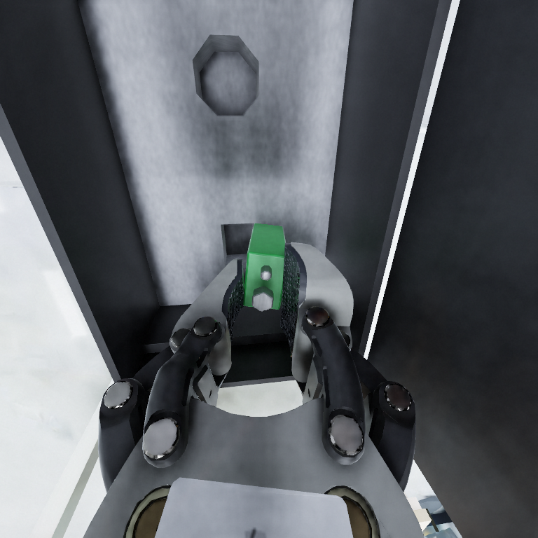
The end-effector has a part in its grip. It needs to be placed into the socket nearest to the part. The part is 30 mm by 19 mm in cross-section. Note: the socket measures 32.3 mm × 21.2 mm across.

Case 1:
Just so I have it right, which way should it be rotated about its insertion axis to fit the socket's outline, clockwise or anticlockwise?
Anticlockwise
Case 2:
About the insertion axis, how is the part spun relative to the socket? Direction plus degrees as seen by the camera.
CW 7°
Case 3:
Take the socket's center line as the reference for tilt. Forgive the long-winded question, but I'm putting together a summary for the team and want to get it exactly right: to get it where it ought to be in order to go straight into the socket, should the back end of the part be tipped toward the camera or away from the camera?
Away
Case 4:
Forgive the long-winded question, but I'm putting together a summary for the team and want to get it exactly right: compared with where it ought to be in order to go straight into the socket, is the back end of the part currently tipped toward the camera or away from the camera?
Toward
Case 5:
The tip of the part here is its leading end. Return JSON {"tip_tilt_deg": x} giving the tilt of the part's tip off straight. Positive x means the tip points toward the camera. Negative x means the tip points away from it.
{"tip_tilt_deg": -3}
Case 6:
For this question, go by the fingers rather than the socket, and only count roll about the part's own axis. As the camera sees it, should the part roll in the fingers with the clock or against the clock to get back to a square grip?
against the clock
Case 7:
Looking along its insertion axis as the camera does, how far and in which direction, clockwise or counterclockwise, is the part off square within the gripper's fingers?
It's 7° clockwise off square in the fingers.
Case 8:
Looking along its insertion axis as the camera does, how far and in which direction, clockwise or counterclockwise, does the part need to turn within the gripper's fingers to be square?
It needs to turn 7° counterclockwise in the fingers.
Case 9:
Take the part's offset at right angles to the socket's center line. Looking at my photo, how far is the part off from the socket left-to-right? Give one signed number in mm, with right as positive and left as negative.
+18 mm
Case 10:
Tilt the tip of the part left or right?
Left
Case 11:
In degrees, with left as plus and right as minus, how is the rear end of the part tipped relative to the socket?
+7°
